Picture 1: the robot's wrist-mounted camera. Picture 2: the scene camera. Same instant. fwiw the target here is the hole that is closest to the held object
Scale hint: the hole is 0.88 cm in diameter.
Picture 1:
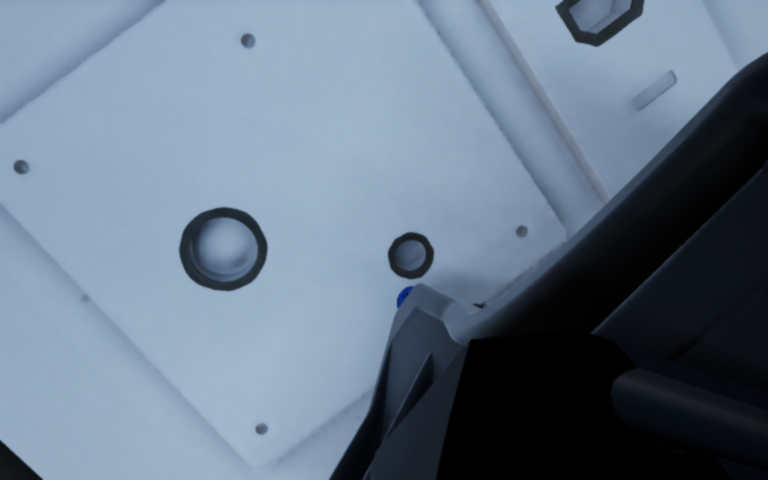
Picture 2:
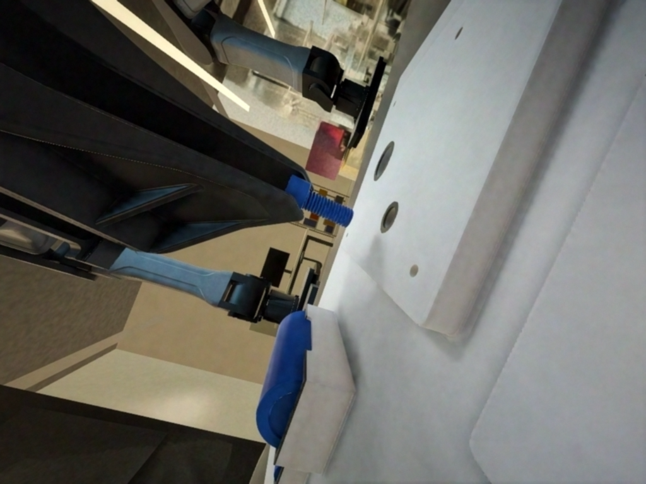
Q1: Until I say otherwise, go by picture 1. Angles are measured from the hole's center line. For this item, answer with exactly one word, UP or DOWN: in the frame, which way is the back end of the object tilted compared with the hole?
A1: UP

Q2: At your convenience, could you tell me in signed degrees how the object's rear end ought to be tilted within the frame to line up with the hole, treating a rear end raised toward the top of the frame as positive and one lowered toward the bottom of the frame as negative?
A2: -7°

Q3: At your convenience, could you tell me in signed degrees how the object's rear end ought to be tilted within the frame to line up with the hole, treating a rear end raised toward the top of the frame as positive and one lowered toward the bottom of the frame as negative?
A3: -7°

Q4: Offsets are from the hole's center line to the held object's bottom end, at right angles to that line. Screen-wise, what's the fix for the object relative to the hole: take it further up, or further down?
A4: Take it further up on the screen.

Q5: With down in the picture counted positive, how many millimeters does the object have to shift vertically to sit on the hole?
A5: -8.5 mm

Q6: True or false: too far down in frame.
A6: True

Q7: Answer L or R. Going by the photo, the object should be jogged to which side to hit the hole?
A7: R

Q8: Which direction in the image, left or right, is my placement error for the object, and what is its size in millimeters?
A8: Left, 2.6 mm

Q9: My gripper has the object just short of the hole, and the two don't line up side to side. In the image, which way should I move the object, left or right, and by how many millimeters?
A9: Right, 2.6 mm
